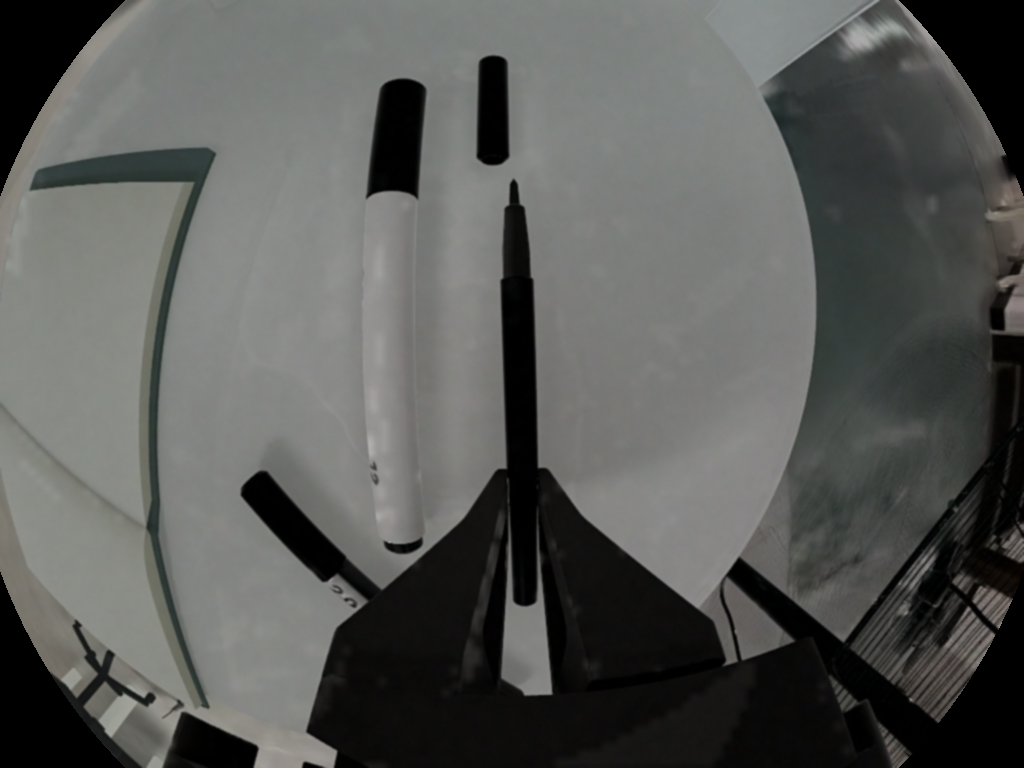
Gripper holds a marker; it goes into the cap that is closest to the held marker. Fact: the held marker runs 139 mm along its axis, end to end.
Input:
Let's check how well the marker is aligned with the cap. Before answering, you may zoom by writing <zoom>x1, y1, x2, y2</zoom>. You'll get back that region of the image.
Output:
<zoom>440, 90, 610, 260</zoom>
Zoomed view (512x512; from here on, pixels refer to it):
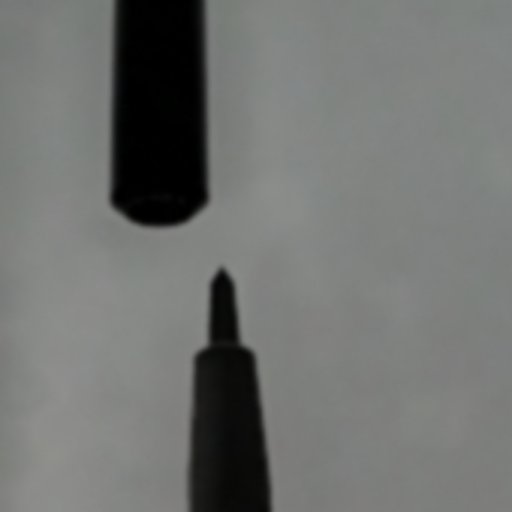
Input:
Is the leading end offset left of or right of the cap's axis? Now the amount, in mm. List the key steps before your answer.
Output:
Leading end at (221,265), cap at (159,212)
Gap along the axis ≈ 6.9 mm
Pushed straight in, it lands at (220,207)
Its miss has a component of 61.1 px right
Scale that way ≈ 9.92 px/mm
Offset = 61.1 / 9.92 = 6.2 mm
Answer: right, 6.2 mm
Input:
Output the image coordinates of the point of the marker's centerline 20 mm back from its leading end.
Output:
(228,452)
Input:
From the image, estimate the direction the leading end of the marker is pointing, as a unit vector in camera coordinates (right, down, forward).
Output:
[-0.03, -0.99, -0.12]
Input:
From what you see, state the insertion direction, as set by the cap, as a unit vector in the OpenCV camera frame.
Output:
[-0.01, -0.99, -0.11]
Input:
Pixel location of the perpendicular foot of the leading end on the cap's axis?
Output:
(159,270)
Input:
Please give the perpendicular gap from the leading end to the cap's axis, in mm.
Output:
6.2 mm
